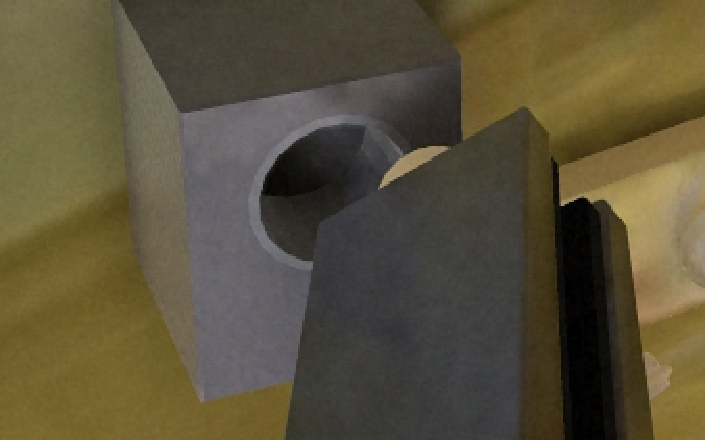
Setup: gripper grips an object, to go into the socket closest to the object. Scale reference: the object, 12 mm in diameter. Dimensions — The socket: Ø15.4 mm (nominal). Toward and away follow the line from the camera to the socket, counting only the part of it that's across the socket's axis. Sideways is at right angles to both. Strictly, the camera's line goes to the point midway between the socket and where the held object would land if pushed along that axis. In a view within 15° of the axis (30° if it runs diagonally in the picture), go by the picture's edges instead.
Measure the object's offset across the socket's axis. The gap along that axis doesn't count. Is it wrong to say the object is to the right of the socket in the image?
No

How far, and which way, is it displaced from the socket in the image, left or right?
7.0 mm right

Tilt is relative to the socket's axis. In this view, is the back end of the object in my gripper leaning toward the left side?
No

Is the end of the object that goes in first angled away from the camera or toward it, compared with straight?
away

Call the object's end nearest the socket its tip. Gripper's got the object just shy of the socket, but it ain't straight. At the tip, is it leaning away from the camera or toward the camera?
Away

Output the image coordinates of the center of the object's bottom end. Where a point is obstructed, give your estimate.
(429, 205)

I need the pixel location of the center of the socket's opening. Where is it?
(335, 193)

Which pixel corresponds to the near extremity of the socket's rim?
(297, 139)

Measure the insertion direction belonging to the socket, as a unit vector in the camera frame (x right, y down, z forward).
[-0.42, -0.37, 0.83]

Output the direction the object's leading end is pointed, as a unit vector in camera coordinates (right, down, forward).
[-0.50, -0.18, 0.85]

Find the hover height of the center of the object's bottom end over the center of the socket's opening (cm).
0.98

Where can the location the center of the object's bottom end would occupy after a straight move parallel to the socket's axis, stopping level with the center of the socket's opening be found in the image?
(397, 159)

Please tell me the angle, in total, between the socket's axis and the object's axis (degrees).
12
